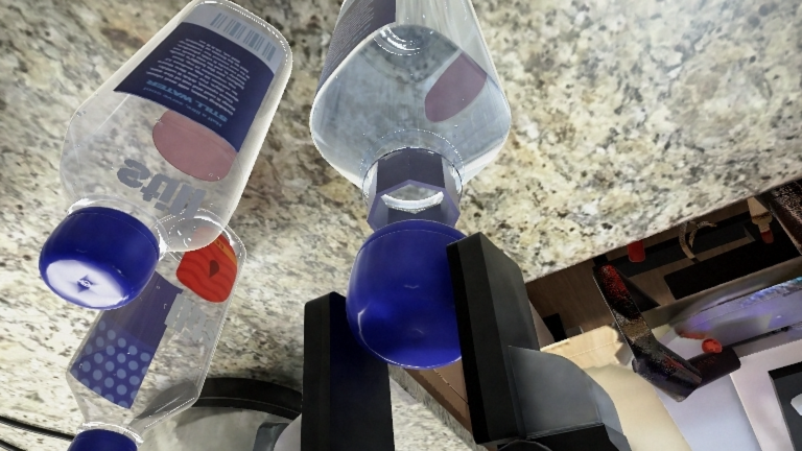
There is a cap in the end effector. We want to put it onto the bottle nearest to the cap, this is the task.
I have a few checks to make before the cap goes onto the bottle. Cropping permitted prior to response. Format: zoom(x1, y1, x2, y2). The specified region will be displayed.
zoom(210, 50, 560, 400)
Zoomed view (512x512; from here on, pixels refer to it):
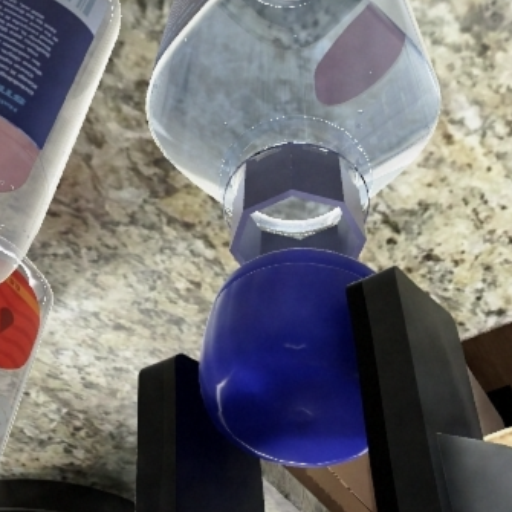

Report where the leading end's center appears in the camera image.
(308, 317)

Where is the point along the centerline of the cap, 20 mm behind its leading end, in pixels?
(298, 414)

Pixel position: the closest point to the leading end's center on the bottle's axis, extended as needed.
(300, 337)

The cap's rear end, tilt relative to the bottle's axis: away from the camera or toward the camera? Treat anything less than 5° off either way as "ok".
ok

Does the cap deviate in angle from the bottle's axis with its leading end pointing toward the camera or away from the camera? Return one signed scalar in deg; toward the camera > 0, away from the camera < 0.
-1

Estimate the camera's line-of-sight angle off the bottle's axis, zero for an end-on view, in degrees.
39°

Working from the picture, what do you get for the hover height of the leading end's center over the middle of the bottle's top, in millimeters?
24.4 mm

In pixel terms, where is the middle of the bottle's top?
(297, 245)

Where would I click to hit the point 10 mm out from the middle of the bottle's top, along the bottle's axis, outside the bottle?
(298, 280)

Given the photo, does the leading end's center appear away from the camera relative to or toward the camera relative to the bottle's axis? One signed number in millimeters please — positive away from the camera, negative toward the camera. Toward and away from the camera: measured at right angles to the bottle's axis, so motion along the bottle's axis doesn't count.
-4.7

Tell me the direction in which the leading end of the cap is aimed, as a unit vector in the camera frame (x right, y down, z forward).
[0.10, -0.63, 0.77]

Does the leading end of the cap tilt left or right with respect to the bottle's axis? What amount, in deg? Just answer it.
right, 6°

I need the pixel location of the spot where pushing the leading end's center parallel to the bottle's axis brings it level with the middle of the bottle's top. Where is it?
(304, 226)

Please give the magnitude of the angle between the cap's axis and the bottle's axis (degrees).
6°
